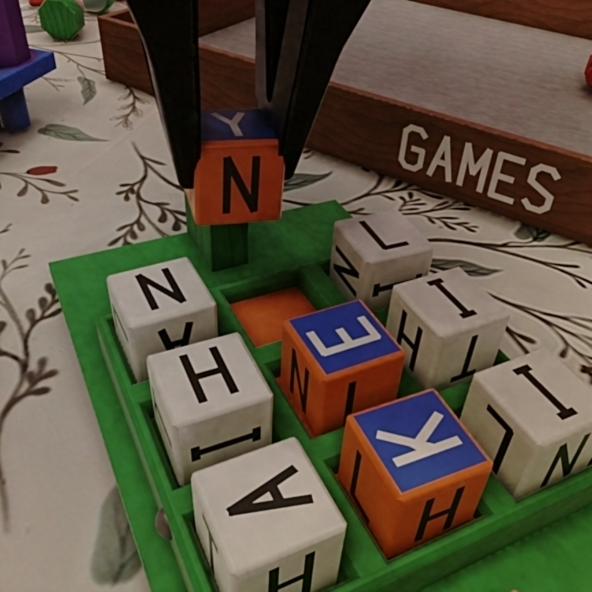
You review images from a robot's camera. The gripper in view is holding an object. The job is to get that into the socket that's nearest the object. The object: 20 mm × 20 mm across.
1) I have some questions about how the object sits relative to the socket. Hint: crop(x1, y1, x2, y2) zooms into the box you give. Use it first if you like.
crop(90, 120, 410, 440)
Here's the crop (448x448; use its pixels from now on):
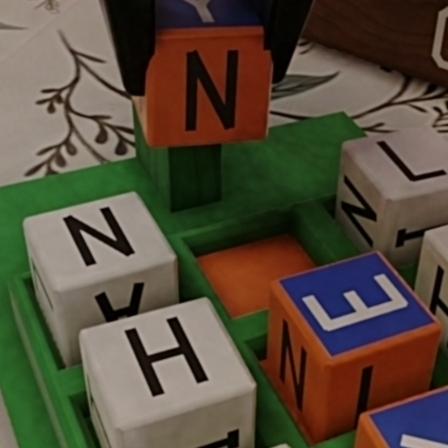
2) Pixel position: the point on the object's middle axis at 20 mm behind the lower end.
(200, 5)
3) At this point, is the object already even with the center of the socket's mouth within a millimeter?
No
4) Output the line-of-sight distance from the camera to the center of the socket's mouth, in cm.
16.5 cm
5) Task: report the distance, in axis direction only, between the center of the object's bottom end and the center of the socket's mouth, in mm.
25.8 mm
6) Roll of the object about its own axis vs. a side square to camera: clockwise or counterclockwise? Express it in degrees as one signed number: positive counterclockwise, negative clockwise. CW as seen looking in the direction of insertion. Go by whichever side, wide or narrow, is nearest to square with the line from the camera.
+12
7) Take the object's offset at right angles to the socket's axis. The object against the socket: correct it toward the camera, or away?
toward the camera
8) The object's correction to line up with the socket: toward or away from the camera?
Toward
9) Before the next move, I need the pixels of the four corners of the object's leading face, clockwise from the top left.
(129, 94), (240, 88), (268, 143), (147, 151)
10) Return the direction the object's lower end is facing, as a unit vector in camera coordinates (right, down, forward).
[-0.08, 0.81, 0.59]
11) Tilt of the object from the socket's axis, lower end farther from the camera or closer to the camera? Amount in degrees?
Closer, 3°
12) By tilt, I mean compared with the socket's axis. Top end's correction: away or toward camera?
toward
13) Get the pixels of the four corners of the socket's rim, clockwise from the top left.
(182, 237), (293, 208), (351, 281), (231, 317)
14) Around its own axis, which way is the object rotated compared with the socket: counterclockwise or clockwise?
Clockwise
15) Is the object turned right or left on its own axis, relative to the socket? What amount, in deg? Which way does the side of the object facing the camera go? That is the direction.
Left, 10°
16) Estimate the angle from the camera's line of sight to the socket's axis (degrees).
50°
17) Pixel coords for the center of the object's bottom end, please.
(197, 117)
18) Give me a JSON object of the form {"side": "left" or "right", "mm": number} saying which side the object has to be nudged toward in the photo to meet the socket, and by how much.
{"side": "right", "mm": 12.1}
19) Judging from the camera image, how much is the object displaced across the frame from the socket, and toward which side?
12.1 mm toward the left
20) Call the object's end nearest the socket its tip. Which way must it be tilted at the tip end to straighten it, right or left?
right
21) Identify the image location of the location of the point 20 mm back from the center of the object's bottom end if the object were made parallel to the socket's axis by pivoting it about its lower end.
(194, 8)
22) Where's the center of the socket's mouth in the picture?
(264, 259)
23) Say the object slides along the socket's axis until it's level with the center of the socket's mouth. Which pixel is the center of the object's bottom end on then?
(199, 235)
